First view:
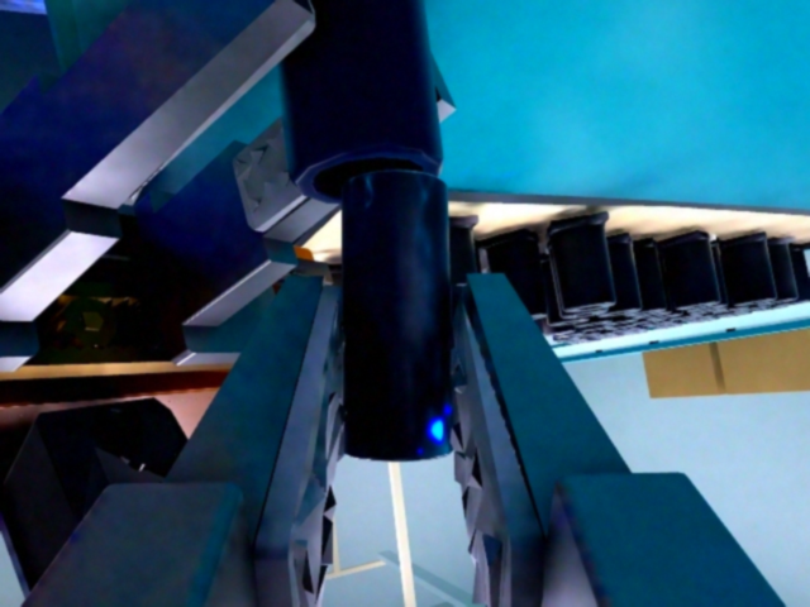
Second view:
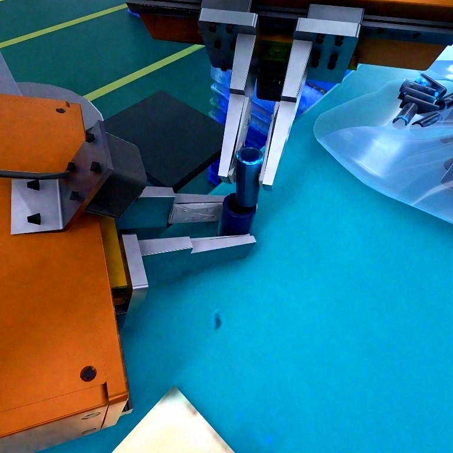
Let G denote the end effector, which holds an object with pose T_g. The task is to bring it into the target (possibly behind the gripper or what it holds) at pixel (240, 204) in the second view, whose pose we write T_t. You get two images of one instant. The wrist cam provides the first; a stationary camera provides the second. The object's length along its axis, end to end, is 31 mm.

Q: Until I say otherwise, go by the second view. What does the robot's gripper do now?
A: Tilt the object's tail end 6° to the right and 2° further from the camera, pivoting on its leading end. Shift the object 3.2 mm to the left and 2.9 mm nearer to the camera. Then guide it straight in.
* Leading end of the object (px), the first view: [394, 186]
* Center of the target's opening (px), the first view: [368, 181]
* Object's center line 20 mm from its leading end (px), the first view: [397, 355]
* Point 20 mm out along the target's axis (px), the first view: [387, 340]
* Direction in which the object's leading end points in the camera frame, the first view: [-0.02, -0.99, 0.11]
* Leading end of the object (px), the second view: [247, 198]
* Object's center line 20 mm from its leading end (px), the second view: [248, 172]
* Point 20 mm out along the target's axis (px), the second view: [245, 177]
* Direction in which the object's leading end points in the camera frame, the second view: [0.02, 0.58, 0.81]
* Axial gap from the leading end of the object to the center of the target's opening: 2.2 mm
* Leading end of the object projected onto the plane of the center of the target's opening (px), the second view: [246, 201]
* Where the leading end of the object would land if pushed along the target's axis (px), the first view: [392, 168]
